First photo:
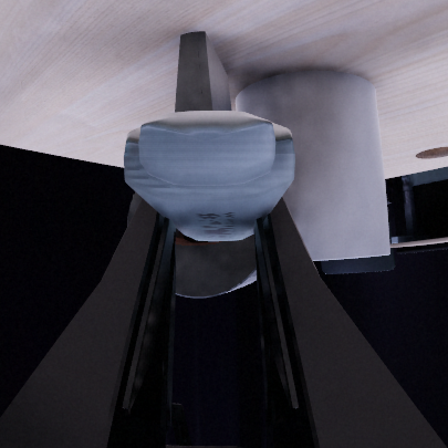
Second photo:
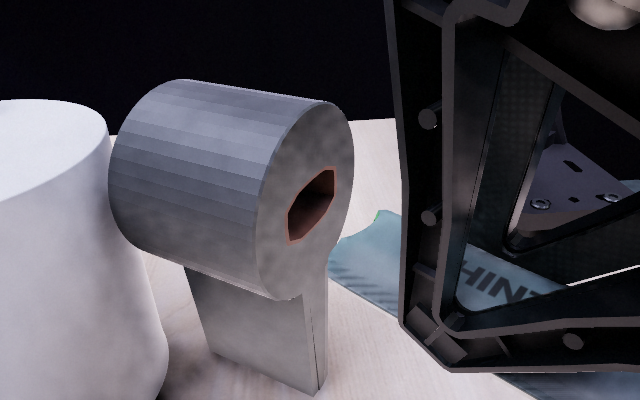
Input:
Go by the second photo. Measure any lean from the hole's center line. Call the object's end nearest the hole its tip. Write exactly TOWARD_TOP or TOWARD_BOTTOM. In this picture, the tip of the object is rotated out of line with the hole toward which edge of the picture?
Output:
TOWARD_TOP
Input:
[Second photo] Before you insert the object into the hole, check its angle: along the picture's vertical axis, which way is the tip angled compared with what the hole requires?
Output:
Up
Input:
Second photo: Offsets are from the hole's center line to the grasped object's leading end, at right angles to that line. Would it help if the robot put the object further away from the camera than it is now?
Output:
Yes
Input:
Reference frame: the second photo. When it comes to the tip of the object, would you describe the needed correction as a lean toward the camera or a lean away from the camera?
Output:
Toward
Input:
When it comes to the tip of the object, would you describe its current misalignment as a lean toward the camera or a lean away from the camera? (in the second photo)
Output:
Away
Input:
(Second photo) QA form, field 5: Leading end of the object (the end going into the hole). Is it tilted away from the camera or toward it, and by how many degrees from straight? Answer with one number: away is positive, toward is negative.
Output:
8°
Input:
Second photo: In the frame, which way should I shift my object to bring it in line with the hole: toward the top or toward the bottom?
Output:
top
